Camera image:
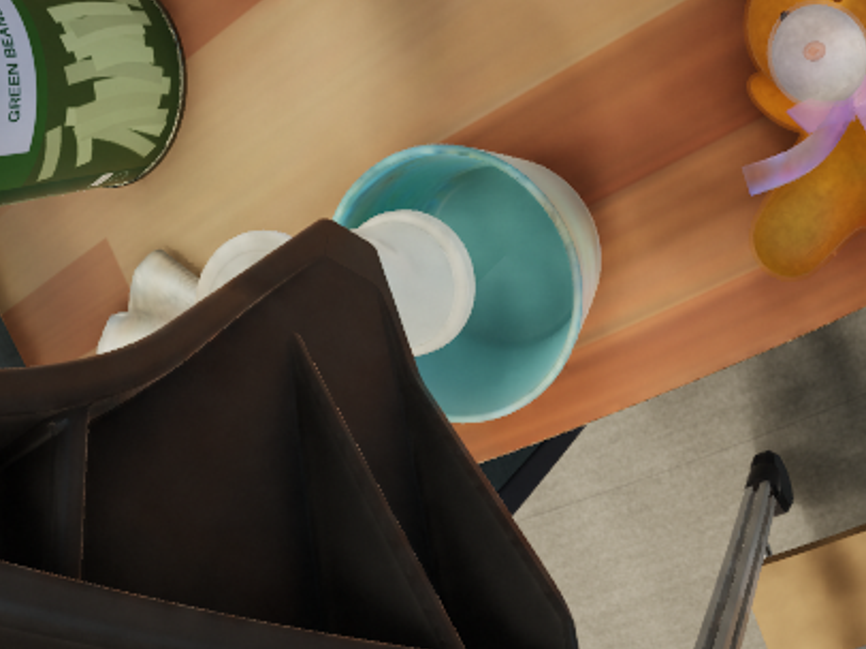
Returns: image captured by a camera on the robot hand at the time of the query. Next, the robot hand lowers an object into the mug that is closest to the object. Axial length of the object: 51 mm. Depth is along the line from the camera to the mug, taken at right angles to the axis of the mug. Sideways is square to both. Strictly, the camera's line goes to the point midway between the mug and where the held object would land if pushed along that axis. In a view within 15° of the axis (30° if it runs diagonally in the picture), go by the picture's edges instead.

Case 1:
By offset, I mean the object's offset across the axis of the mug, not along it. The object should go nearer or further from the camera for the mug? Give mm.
Nearer, 4 mm.
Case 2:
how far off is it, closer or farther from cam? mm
farther, 4 mm
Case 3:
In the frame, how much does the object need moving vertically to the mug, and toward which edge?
4 mm, toward the bottom edge
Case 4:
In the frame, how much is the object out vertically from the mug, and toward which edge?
4 mm, toward the top edge
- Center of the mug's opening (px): (443, 288)
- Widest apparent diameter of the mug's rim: 268 px
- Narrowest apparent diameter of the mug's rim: 237 px
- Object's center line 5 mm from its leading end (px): (399, 285)
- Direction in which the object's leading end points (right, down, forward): [0.54, -0.13, 0.83]
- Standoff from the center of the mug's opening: 3 mm
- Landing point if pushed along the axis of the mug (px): (417, 278)
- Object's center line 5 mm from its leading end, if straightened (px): (399, 286)
